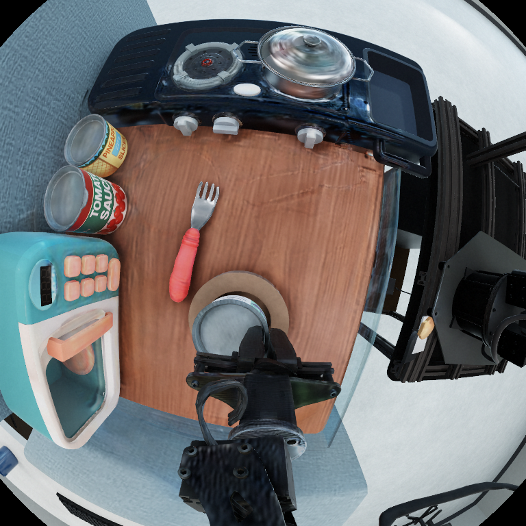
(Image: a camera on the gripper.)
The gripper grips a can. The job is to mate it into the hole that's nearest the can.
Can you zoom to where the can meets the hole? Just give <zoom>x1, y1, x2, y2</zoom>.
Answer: <zoom>160, 230, 310, 380</zoom>
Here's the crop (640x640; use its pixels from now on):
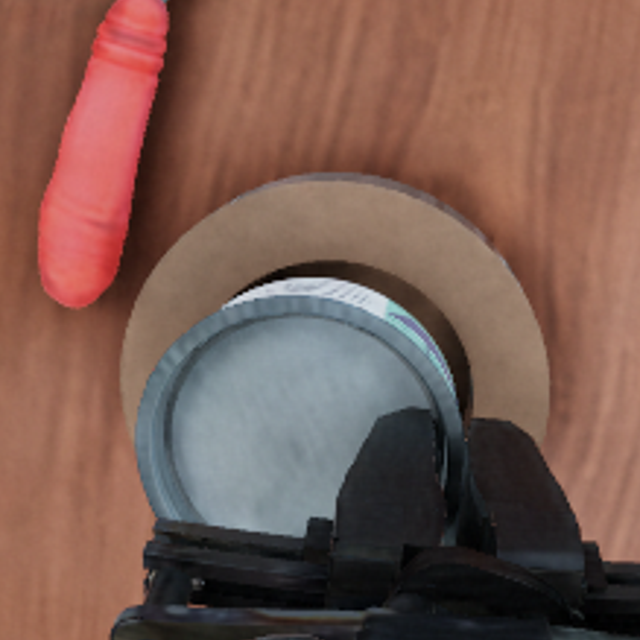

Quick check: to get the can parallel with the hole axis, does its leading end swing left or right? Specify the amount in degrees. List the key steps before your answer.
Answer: Leading end at (314,416)
30 mm back along its center line: (298,457)
If it were straight, that would be at (301,464)
The difference has a component of 4.7 px left
At about 5.02 px/mm, that's 4.7 / 5.02 = 0.9 mm
Its tail end leans asin(0.9 / 30) = 2° that way, so its leading end points right
So: left, 2°

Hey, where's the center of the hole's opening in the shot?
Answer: (331,398)

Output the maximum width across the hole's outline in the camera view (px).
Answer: 283 px

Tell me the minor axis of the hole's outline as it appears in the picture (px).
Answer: 263 px

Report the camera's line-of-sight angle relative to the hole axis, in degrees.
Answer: 19°

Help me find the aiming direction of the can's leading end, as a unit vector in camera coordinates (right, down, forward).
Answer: [-0.01, -0.01, 1.00]

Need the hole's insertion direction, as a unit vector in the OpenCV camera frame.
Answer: [-0.03, -0.06, 1.00]

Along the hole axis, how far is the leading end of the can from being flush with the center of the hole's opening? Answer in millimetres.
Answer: 14.5 mm

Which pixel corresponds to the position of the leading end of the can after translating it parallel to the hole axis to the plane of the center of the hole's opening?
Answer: (320,396)
